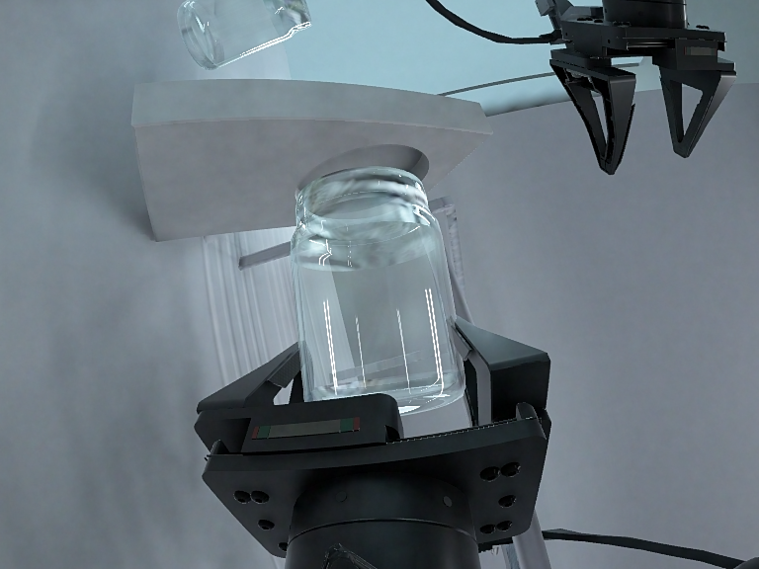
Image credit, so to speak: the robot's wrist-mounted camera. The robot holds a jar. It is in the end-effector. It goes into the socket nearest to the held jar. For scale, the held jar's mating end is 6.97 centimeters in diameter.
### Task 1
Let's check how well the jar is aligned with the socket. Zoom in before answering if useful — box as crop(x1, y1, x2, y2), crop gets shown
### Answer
crop(180, 90, 580, 490)
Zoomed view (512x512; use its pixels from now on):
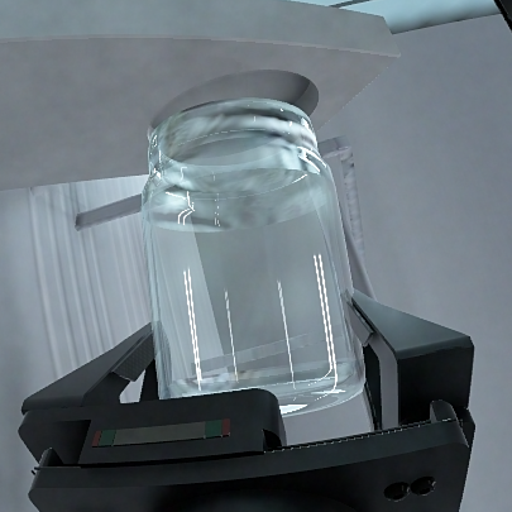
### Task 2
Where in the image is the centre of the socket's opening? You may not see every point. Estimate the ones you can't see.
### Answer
(234, 119)
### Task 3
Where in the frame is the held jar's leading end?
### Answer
(230, 137)
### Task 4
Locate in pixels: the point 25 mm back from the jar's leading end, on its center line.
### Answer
(237, 193)
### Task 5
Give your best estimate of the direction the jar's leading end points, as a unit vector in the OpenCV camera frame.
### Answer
[-0.13, -0.97, 0.21]
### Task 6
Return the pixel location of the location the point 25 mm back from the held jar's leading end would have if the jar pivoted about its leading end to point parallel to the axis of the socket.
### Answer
(245, 192)
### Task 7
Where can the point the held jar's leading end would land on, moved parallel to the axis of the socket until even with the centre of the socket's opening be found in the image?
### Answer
(228, 129)
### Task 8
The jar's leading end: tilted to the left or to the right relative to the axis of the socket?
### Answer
right
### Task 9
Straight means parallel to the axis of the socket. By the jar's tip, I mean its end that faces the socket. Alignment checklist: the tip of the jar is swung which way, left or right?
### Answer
right
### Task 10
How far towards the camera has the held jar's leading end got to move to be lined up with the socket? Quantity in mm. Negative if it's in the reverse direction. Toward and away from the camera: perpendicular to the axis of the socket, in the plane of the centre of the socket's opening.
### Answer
7.4
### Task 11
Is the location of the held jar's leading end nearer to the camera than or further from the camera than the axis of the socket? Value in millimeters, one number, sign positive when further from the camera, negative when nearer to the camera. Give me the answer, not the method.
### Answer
7.4
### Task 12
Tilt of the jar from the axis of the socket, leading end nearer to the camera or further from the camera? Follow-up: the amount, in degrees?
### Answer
1 degree further
